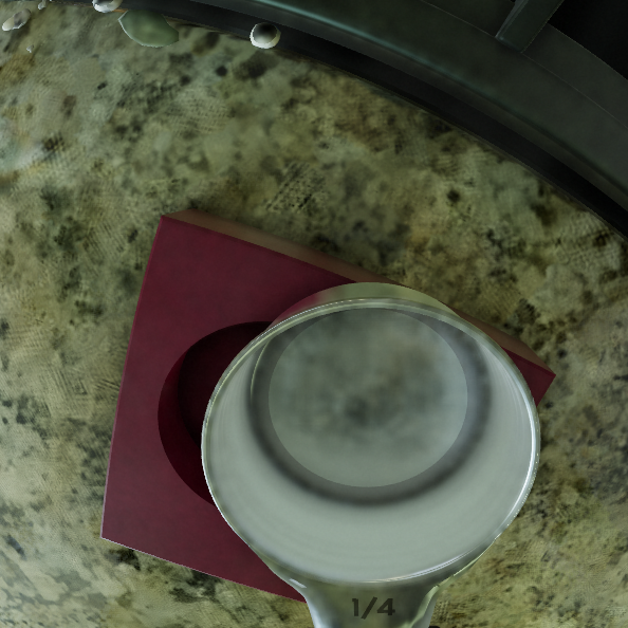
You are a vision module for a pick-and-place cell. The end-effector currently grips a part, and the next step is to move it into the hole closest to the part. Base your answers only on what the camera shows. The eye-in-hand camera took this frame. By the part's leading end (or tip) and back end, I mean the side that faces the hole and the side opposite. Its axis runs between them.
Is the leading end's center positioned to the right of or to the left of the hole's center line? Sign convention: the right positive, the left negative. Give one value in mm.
23
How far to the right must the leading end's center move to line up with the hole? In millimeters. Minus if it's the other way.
-23
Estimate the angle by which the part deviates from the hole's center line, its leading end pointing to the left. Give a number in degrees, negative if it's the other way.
-0.7
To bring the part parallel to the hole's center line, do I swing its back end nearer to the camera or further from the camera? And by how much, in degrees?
Nearer, 1.3 degrees
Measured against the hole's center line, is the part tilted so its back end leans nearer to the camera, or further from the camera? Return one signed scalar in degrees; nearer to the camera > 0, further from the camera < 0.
-1.3
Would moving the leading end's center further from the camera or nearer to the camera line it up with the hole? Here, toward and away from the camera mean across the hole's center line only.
Further
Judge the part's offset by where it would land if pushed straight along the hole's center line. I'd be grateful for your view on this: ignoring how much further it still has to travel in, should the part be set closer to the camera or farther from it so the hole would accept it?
farther
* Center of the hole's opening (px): (266, 432)
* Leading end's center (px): (368, 404)
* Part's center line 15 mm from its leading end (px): (370, 439)
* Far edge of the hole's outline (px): (262, 521)
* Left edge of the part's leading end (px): (244, 389)
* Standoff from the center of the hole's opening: 12 mm
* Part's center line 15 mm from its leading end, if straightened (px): (371, 437)
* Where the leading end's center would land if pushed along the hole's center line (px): (366, 383)
